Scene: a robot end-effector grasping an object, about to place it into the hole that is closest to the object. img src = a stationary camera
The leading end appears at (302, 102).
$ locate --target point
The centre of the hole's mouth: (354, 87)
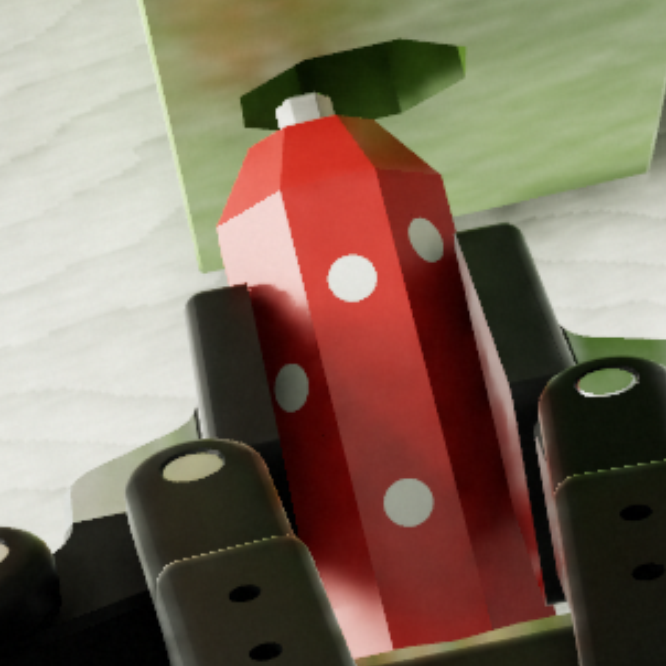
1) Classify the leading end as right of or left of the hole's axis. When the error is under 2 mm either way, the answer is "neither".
left
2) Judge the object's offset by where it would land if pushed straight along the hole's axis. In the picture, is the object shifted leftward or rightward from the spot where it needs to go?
It's shifted leftward.
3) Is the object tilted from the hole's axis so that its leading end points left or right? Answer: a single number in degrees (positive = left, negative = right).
0
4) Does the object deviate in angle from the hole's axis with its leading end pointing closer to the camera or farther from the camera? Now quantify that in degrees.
farther, 1°
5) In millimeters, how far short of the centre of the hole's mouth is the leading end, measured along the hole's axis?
1 mm
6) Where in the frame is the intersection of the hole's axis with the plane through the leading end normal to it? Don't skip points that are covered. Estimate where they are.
(357, 100)
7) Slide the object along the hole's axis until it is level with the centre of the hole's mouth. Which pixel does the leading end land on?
(299, 89)
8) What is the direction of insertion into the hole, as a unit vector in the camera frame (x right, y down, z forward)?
[-0.24, -0.93, 0.27]
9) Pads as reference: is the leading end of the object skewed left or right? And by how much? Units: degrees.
left, 2°
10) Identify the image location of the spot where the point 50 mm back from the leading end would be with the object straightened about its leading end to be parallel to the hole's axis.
(421, 594)
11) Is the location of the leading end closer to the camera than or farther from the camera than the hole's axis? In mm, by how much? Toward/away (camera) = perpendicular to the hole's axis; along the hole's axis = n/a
closer, 3 mm
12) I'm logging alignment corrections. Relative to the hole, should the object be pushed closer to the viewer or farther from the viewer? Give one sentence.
It should be pushed farther from the viewer.
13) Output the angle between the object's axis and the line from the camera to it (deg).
70°
